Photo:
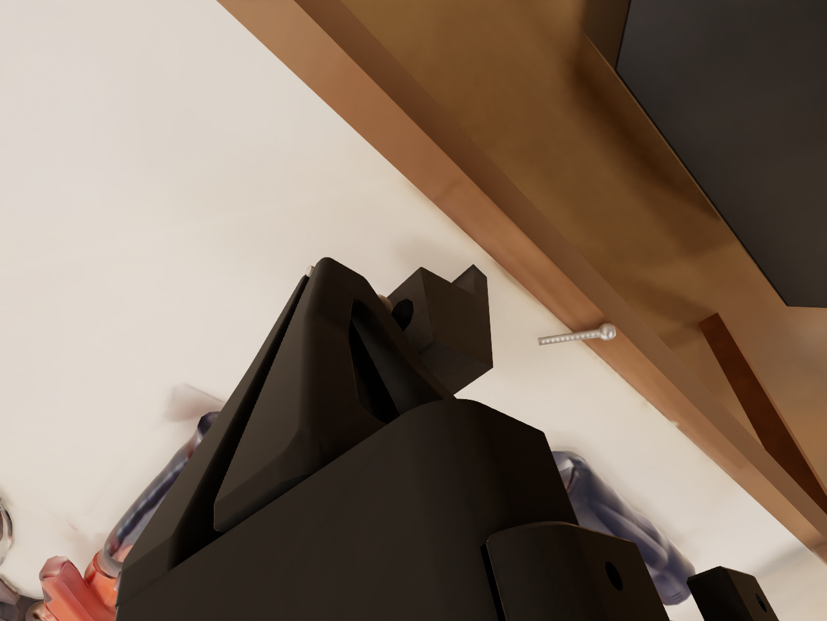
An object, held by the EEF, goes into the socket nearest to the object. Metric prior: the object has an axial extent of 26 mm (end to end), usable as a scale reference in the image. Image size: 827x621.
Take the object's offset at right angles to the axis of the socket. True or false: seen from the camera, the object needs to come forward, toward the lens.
True
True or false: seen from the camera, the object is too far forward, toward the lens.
False
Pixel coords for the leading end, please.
(388, 311)
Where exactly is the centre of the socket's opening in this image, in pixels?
(400, 317)
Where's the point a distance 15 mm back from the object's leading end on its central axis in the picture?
(344, 289)
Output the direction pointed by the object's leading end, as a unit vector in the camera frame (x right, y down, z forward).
[0.75, 0.38, 0.55]
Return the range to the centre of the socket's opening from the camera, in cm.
15.2 cm
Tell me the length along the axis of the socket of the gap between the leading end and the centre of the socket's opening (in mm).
2.5
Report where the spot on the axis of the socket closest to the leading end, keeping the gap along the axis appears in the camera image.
(393, 313)
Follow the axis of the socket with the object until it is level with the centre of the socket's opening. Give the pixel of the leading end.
(395, 314)
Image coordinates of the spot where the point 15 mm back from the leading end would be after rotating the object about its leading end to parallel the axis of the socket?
(344, 290)
